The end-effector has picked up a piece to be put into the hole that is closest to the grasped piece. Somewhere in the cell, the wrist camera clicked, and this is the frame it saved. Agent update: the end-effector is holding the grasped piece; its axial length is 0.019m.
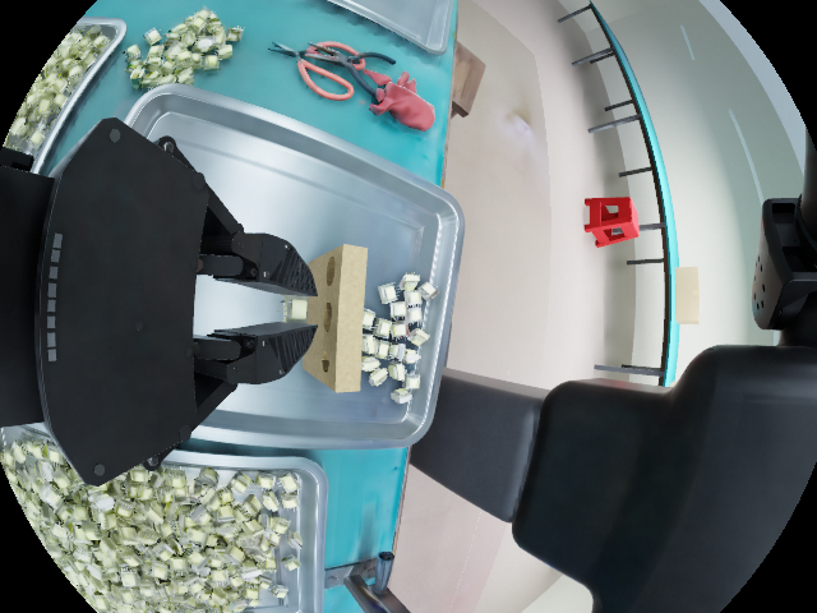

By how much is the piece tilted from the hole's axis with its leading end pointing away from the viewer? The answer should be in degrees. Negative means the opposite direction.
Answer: 8

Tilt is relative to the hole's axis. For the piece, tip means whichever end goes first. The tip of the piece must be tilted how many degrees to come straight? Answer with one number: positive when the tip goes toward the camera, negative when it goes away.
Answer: +8°

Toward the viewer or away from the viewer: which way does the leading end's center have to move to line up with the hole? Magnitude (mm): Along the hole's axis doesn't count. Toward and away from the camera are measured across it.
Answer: Can't tell exactly from this view: somewhere between 0.0 mm and 12.0 mm away. A closer look or another angle would help.

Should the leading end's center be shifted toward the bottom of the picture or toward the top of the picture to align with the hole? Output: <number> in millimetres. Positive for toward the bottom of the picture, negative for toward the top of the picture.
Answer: 3.5

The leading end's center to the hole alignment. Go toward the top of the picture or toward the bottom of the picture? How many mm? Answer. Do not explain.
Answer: down, 3.5 mm
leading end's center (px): (305, 310)
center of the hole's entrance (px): (327, 316)
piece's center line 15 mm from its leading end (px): (284, 308)
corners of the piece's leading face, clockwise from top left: (304, 296), (308, 296), (307, 323), (303, 323)
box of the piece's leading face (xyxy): [303, 296, 308, 323]
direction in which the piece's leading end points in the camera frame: [0.73, 0.06, 0.68]
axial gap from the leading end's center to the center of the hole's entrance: 18.1 mm
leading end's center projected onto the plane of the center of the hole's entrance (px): (331, 311)
